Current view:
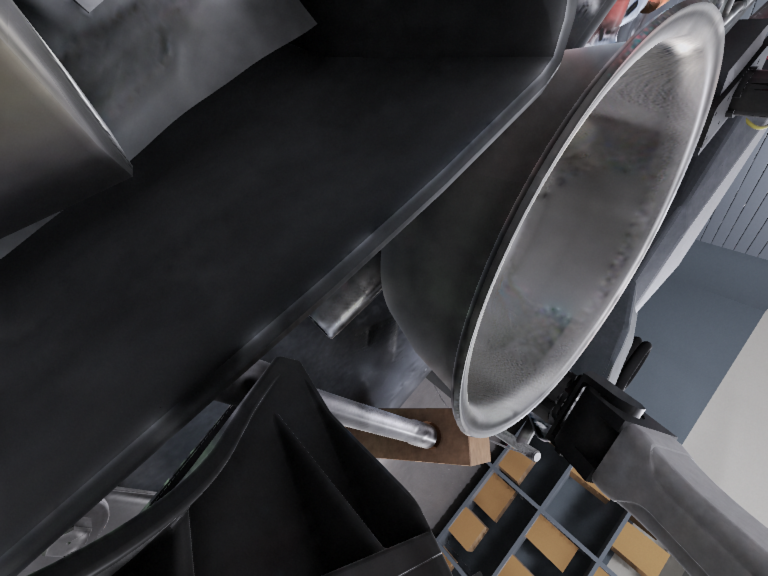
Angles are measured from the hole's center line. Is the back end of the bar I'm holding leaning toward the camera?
No.

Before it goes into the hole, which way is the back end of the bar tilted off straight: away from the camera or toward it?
The back end is tilted 6.8° away from the camera.

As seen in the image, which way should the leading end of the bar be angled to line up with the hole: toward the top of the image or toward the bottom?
top

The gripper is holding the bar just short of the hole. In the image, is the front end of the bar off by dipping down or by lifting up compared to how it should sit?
down
